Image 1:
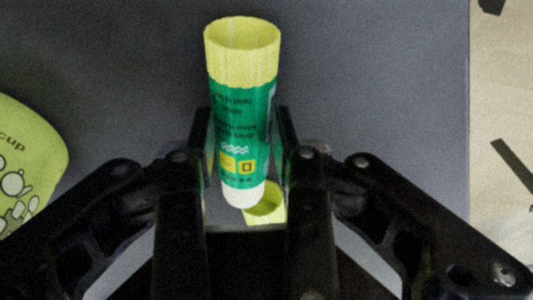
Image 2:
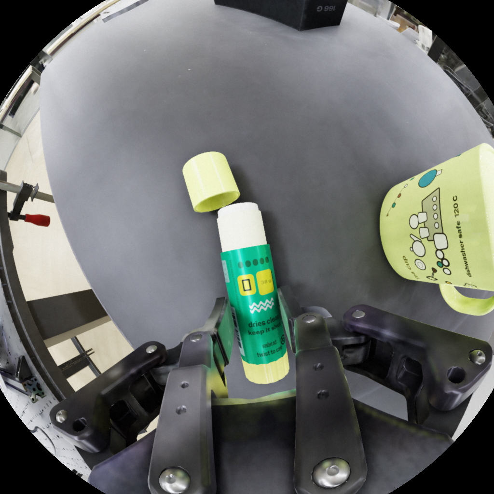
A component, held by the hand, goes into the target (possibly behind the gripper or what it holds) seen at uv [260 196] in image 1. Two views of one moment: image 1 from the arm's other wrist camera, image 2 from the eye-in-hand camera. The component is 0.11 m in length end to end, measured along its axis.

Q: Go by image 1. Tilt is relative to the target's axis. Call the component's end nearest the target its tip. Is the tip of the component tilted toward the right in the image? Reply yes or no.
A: no
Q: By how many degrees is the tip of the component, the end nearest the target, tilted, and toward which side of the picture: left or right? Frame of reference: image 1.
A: 10° to the left
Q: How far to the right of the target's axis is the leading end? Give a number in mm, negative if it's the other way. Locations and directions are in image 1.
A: -10.7
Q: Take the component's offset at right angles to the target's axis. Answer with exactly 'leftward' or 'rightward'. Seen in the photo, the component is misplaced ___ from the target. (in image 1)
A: leftward
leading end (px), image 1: (243, 193)
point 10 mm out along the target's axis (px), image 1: (258, 188)
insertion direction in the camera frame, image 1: [0.12, 0.68, 0.73]
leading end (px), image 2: (237, 208)
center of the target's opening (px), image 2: (217, 202)
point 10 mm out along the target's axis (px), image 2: (222, 216)
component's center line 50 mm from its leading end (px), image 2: (252, 289)
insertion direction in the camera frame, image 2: [-0.35, -0.94, 0.04]
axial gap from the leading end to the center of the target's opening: 8.6 mm
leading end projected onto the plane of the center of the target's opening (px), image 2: (232, 195)
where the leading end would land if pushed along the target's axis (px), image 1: (245, 200)
